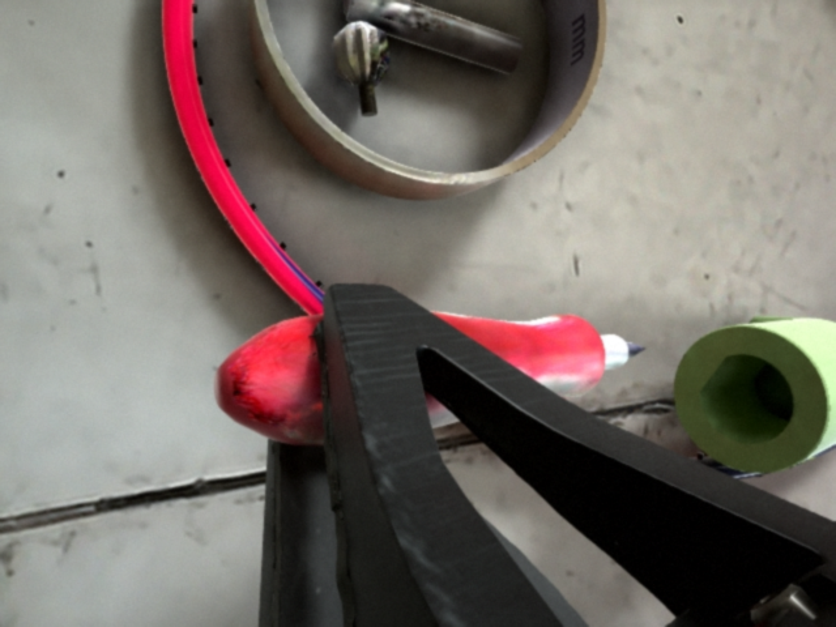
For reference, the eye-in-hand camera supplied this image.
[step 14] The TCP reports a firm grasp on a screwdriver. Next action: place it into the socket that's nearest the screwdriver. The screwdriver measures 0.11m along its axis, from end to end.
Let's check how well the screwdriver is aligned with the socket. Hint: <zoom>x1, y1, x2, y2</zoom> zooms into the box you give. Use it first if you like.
<zoom>386, 100, 836, 550</zoom>
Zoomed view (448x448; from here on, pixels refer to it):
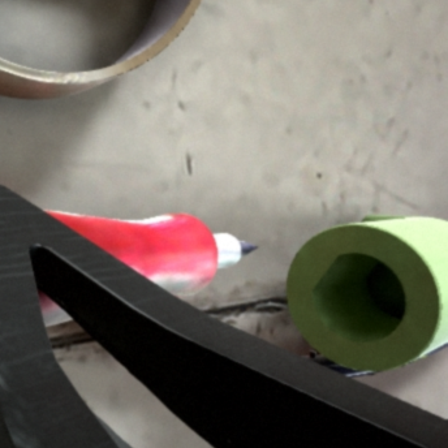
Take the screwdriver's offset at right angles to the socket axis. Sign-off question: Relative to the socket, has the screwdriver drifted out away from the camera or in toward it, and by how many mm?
Out away from the camera, 15.4 mm
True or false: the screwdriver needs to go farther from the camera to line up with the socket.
False
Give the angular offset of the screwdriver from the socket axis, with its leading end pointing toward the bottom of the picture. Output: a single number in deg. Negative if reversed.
1
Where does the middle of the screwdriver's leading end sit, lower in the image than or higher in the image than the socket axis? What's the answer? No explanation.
Higher
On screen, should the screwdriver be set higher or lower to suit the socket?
lower
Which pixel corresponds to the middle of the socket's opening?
(356, 297)
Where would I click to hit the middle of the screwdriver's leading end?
(258, 247)
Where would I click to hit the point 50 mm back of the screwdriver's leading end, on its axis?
(127, 259)
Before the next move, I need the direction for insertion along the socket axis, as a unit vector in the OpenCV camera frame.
[0.76, -0.03, 0.65]
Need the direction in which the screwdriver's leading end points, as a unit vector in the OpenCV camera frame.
[0.76, -0.01, 0.65]
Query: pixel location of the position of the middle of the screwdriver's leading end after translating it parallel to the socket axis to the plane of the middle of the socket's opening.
(278, 244)
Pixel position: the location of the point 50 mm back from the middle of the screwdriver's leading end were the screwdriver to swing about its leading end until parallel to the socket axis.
(128, 264)
